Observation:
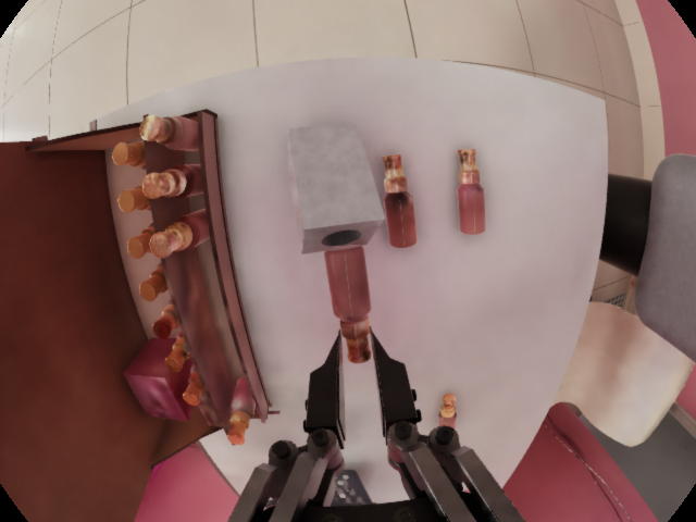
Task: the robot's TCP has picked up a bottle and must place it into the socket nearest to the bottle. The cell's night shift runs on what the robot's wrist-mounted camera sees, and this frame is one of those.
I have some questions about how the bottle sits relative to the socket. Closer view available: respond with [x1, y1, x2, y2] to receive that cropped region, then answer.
[260, 180, 470, 390]
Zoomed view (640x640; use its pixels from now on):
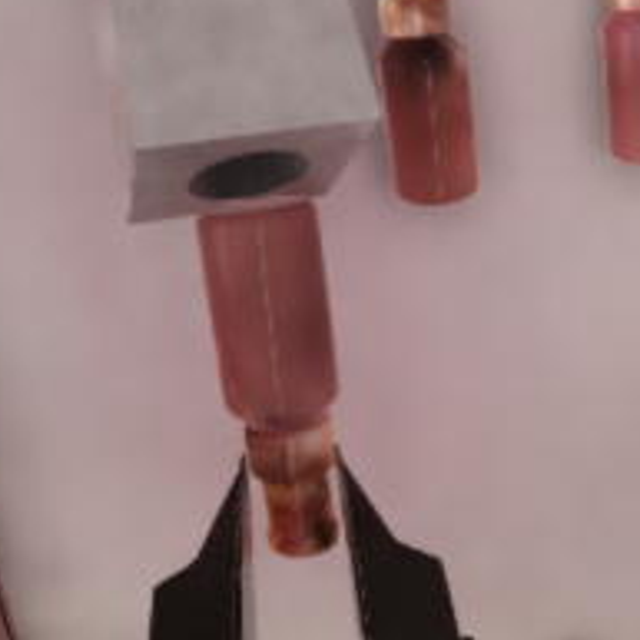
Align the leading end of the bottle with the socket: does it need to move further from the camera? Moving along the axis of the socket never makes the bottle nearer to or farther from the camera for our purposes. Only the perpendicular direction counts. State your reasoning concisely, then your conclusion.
Leading end at (254, 203), socket at (248, 176)
Gap along the axis ≈ 5.9 mm
Pushed straight in, it lands at (246, 167)
Its miss has a component of 9.4 px nearer to the camera
Scale that way ≈ 2.11 px/mm
Offset = 9.4 / 2.11 = 4.5 mm
Final answer: yes
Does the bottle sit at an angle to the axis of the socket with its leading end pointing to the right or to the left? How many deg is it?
4° right
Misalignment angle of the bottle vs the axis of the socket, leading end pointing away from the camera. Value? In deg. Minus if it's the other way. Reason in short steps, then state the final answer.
If it were straight, the bottle would be seen about 73° from end-on
It's seen about 98° from end-on
Its tail end leans 98 - 73 = 25° further from the camera, so its leading end points nearer to the camera
Final answer: -25
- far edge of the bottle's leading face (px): (254, 195)
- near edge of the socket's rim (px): (243, 154)
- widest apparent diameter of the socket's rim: 126 px
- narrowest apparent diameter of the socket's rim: 42 px
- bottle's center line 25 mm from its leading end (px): (277, 358)
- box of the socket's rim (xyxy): [186, 150, 310, 199]
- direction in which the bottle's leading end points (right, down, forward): [-0.14, -0.97, -0.19]
